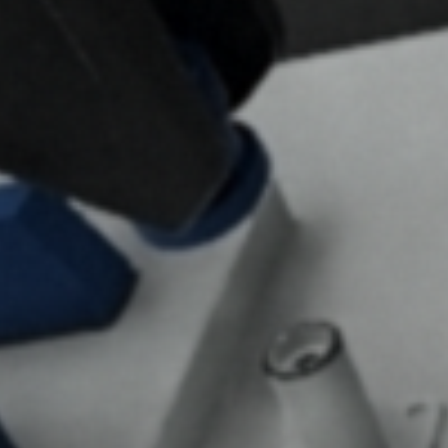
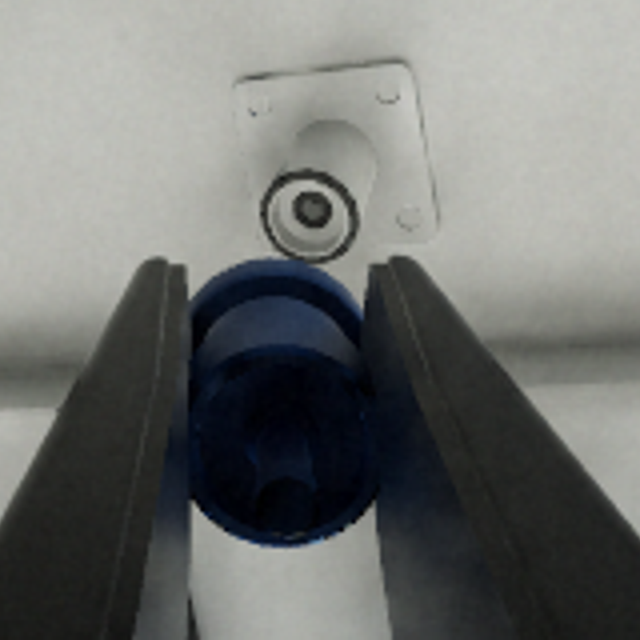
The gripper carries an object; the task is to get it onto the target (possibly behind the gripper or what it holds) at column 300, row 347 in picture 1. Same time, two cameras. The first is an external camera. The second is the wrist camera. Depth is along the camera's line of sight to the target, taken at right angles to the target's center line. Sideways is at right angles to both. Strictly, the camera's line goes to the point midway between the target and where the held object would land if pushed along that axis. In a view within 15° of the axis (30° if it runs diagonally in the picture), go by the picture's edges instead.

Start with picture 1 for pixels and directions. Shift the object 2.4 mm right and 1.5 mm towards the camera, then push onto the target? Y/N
No. Tilt the object's back end 6 degrees right and 11 degrees away from the camera, pivoting on its leading end. Then make that move, and guide it straight on.
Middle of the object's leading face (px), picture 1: (202, 194)
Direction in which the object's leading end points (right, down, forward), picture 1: [0.27, 0.59, 0.76]
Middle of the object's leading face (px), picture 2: (273, 350)
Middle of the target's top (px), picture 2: (308, 219)
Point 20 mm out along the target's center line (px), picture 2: (266, 319)
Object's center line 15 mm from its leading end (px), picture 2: (283, 451)
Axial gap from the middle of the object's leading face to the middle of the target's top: 19.0 mm
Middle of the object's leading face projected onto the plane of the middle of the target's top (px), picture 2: (312, 251)
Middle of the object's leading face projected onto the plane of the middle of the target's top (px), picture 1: (275, 349)
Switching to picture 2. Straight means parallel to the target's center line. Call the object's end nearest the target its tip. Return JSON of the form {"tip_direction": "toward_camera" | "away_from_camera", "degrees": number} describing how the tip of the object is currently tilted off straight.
{"tip_direction": "away_from_camera", "degrees": 7}
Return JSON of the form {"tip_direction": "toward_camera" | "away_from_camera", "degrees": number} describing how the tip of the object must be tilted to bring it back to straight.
{"tip_direction": "toward_camera", "degrees": 7}
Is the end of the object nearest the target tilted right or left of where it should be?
left
